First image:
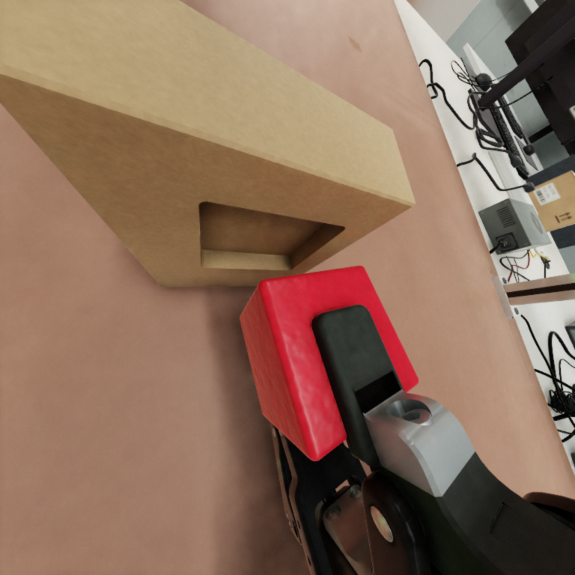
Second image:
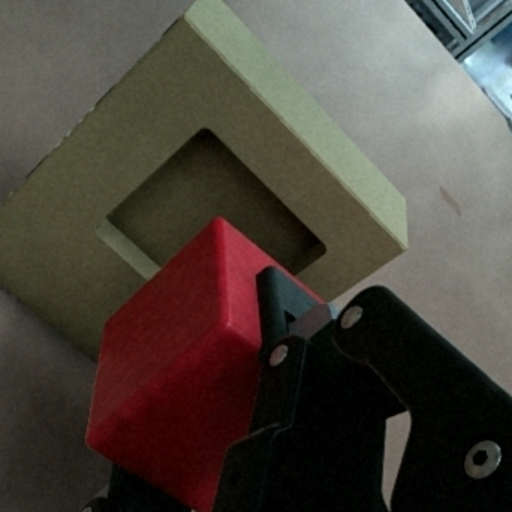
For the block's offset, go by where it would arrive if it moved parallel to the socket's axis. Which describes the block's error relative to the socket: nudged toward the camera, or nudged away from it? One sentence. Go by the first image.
It's nudged away from the camera.
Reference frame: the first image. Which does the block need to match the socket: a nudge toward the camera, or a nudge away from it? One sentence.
It needs a nudge toward the camera.
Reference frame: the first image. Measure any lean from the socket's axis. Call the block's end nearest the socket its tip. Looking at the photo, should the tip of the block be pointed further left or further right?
It should be pointed further right.
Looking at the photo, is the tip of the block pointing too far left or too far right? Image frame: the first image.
It's pointing too far left.
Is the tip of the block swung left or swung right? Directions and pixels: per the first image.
It's swung left.
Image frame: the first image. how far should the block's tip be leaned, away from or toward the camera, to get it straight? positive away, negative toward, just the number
-5°
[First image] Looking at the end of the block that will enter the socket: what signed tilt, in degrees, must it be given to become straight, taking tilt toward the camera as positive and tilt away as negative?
5°
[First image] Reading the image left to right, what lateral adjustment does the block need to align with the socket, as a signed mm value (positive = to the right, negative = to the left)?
-11.9 mm
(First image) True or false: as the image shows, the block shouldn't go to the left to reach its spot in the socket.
False
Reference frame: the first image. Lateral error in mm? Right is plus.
11.9 mm
